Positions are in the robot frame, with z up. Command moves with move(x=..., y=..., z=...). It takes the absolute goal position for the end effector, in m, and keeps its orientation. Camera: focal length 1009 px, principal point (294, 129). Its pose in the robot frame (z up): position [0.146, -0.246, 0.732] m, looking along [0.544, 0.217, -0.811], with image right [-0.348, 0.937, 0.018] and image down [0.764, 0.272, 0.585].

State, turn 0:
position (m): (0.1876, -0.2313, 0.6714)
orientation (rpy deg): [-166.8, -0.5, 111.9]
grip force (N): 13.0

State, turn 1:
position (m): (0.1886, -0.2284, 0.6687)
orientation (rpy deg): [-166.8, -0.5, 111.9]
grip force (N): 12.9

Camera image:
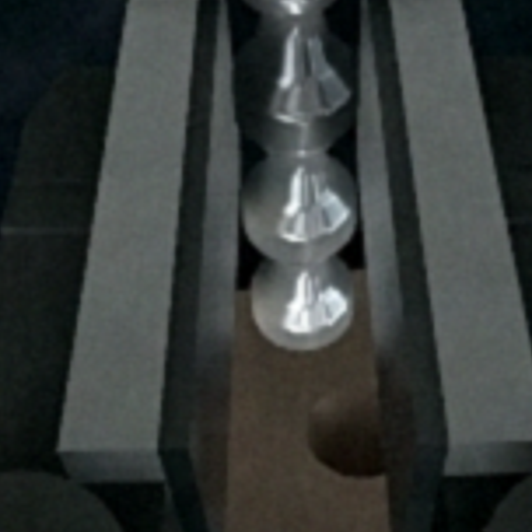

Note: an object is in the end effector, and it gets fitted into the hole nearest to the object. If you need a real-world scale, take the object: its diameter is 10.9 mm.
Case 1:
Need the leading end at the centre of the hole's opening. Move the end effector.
move(x=0.2060, y=-0.2143, z=0.6687)
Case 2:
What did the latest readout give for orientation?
[-166.8, -0.5, 111.9]
